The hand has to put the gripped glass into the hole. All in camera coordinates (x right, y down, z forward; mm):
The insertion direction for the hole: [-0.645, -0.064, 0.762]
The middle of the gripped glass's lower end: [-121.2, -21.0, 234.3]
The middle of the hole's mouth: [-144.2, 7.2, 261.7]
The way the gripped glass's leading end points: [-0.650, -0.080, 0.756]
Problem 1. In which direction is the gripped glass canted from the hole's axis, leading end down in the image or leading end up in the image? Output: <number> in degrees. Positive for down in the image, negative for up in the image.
-1.0

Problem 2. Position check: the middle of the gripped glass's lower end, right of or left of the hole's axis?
Right

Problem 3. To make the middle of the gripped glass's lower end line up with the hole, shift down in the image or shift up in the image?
Down
